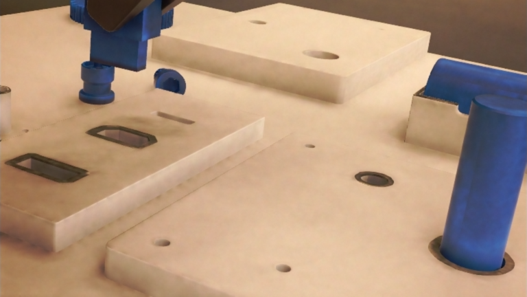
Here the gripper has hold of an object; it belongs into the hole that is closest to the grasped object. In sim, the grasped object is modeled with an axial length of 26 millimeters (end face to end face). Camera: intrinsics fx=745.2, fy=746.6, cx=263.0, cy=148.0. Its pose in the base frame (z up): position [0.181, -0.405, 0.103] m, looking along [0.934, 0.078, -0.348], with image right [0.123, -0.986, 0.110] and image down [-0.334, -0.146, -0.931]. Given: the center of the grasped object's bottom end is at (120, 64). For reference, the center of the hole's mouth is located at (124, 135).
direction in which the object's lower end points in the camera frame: [-0.12, 0.93, 0.34]
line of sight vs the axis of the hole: 69.8°
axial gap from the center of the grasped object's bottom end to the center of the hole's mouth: 23.9 mm
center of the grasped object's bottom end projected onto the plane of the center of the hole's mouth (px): (117, 133)
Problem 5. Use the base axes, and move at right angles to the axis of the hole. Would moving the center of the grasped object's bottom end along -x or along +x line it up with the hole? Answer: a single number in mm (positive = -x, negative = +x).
0.8
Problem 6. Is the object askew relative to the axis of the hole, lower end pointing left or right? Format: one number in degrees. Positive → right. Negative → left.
-0.7
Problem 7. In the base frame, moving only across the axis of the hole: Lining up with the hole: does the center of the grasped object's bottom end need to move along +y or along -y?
-y
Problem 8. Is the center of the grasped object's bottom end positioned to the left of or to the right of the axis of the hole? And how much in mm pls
2.4 mm left
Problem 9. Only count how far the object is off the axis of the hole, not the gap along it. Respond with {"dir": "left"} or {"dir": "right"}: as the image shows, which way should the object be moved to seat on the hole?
{"dir": "right"}
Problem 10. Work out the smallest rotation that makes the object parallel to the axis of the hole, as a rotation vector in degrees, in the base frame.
[-1, 0, 0]
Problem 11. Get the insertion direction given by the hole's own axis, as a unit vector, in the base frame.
[0.00, 0.00, -1.00]
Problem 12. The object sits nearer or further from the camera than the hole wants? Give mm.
Further, 1.5 mm.
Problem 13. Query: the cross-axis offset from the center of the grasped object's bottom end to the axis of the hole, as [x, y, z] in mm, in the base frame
[-0.8, -2.7, 0.0]
